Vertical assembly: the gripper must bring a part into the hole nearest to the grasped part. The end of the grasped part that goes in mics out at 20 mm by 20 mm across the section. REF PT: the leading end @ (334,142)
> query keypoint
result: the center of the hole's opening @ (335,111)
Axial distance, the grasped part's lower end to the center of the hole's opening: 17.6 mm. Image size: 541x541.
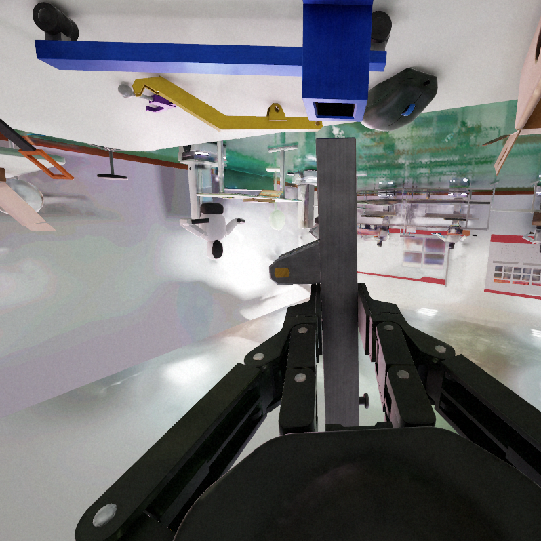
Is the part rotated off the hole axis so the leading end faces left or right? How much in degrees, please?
Left, 3.3 degrees
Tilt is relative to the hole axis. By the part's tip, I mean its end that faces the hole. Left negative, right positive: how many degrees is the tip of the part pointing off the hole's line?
-3.3°
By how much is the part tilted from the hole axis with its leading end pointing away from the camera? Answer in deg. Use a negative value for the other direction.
-0.5
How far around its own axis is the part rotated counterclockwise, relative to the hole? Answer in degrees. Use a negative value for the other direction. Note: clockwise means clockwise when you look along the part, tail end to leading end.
-2.9
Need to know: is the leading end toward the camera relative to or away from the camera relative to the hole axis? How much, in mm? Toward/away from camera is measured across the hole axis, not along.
Toward, 7 mm
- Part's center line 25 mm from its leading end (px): (336,191)
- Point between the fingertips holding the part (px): (338,297)
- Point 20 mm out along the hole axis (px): (333,150)
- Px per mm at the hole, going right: 1.9
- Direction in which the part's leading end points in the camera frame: [-0.03, -0.98, -0.17]
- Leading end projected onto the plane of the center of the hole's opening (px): (336,106)
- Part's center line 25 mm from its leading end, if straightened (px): (333,190)
